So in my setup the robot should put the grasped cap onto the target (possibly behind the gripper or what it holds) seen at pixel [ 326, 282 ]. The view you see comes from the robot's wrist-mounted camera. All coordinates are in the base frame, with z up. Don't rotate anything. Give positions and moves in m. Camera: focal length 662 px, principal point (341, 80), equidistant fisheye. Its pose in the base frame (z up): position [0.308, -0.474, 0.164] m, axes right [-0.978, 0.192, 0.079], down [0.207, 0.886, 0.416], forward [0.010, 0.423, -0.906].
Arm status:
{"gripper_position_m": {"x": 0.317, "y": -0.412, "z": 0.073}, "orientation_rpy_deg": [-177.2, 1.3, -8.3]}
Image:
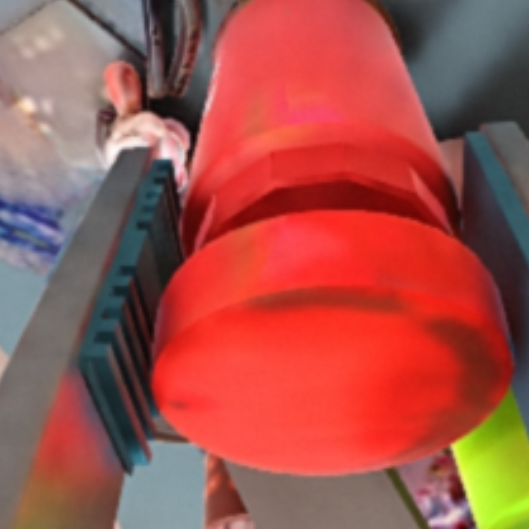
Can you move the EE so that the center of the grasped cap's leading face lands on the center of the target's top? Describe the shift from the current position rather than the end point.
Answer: {"x": 0.000, "y": 0.002, "z": -0.012}
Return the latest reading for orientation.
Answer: [-177.2, 1.3, -8.3]
